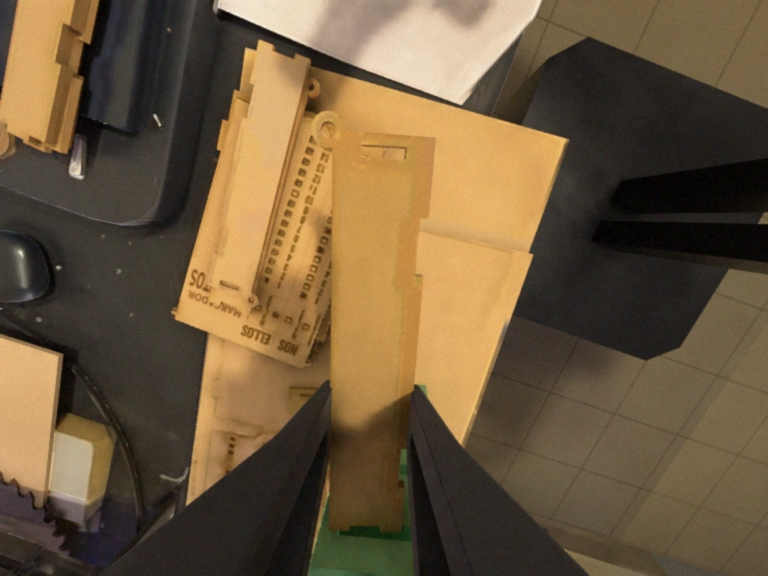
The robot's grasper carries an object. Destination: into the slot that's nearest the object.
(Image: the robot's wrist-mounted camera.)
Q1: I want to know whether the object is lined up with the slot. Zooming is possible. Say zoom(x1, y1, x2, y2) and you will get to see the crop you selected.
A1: zoom(180, 236, 520, 576)
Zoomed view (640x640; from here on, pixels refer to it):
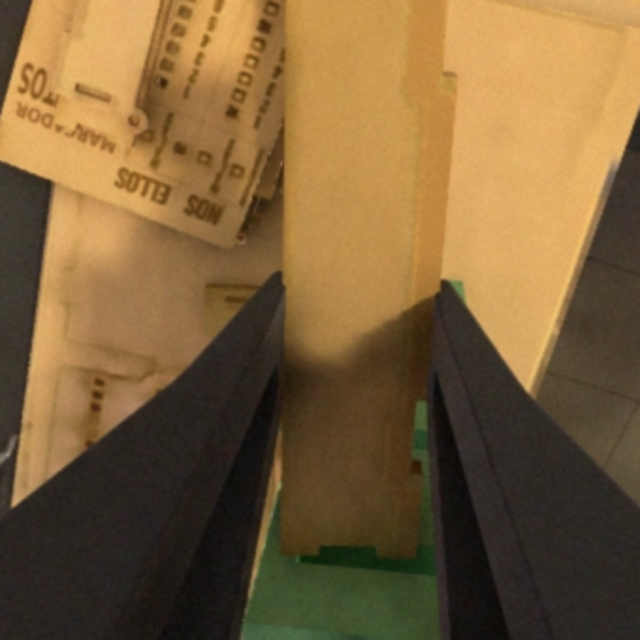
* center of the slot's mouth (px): (371, 554)
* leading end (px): (348, 548)
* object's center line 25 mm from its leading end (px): (353, 442)
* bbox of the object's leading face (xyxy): [280, 538, 415, 559]
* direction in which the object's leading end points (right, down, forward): [-0.05, 0.97, 0.25]
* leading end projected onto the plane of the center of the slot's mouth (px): (347, 554)
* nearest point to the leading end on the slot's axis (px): (371, 548)
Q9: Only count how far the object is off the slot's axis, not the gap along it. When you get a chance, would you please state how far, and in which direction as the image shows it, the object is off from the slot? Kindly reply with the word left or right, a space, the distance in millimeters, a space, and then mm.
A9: left 4.6 mm
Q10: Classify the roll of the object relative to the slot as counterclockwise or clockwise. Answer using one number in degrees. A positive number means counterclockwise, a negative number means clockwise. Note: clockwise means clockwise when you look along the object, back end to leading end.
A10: 3
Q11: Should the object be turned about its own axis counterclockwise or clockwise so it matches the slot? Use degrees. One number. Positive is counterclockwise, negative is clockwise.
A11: -3
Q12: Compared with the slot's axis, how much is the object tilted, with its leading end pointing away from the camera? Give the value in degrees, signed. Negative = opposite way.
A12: 1
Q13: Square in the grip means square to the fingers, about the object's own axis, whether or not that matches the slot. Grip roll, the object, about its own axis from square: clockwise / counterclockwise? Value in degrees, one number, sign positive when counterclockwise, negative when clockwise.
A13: 0
